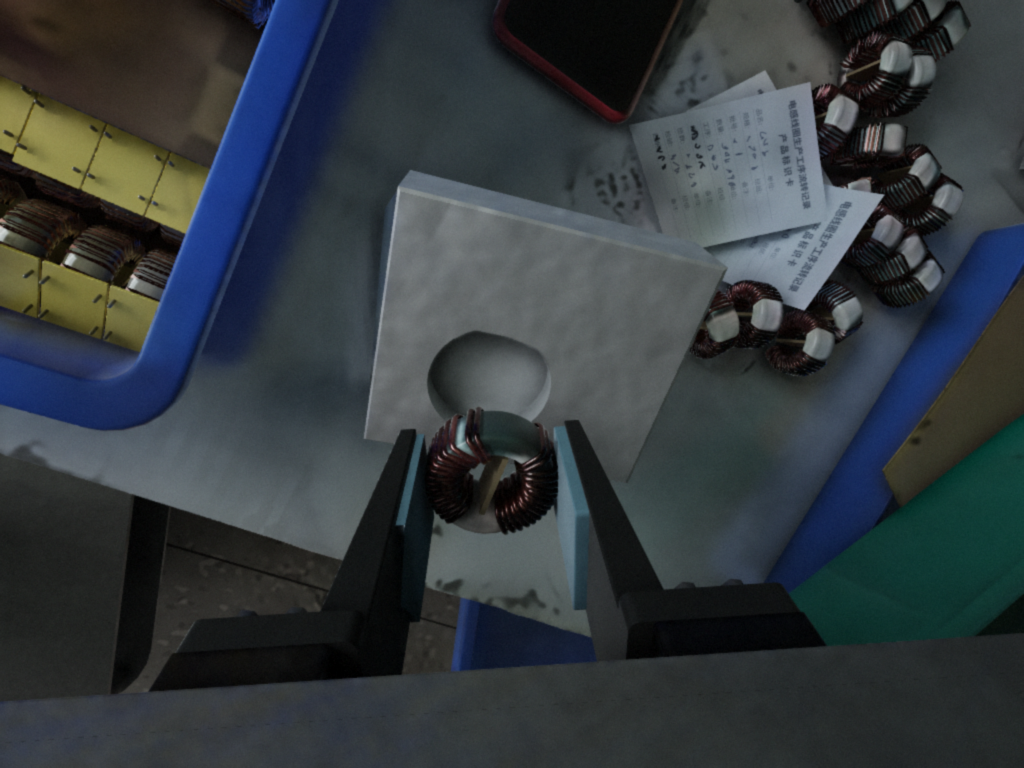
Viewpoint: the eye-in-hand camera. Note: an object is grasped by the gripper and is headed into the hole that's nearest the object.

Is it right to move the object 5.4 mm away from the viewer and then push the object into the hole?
No. That move goes the wrong way. Shift the object 5.4 mm toward the viewer. Then push it straight in.
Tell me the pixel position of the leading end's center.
(491, 452)
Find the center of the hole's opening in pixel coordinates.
(489, 385)
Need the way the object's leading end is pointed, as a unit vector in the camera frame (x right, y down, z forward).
[-0.05, -0.52, 0.85]
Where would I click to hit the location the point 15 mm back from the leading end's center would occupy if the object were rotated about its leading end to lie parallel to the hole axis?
(492, 487)
